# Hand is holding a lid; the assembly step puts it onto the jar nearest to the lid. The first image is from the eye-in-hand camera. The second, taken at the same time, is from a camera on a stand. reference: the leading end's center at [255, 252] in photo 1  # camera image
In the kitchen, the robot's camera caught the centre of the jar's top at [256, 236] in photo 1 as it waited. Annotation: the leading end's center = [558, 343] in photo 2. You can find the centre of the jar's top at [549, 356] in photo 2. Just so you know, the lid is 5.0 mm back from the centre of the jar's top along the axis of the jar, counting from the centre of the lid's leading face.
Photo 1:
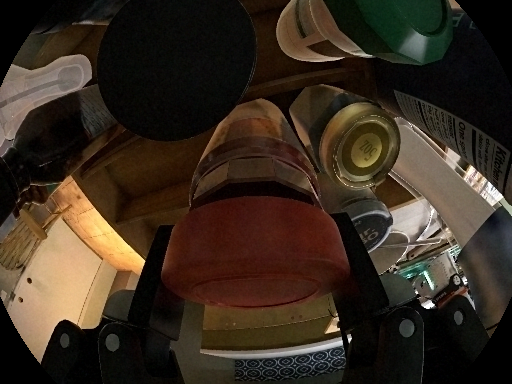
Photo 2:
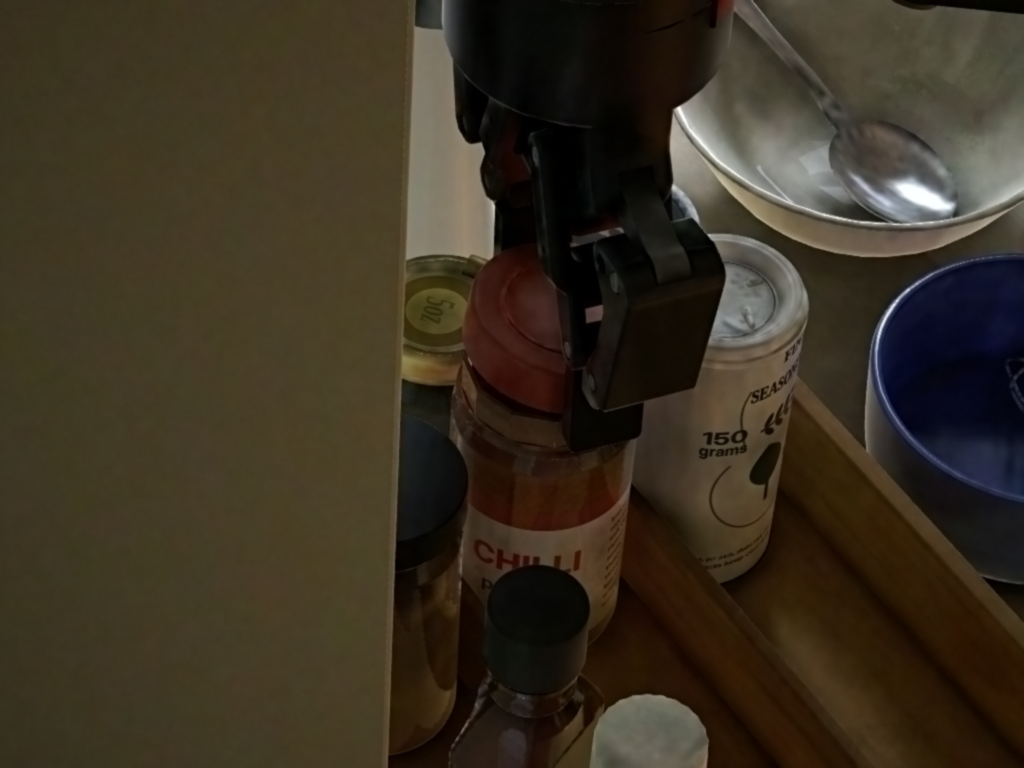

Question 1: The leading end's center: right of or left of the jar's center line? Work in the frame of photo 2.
Right
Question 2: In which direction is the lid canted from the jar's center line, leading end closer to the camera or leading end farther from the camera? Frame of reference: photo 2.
Closer
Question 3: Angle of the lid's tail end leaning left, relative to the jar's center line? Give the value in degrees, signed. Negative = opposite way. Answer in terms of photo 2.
-8
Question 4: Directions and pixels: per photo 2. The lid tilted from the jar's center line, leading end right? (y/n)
No
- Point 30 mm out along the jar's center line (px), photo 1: [259, 325]
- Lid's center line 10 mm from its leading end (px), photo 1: [256, 281]
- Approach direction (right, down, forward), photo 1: [-0.03, -0.60, 0.80]
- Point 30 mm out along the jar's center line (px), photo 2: [555, 283]
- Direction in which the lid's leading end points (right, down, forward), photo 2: [-0.18, 0.69, 0.70]
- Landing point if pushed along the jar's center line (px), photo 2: [557, 355]
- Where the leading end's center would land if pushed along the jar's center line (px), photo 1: [255, 240]
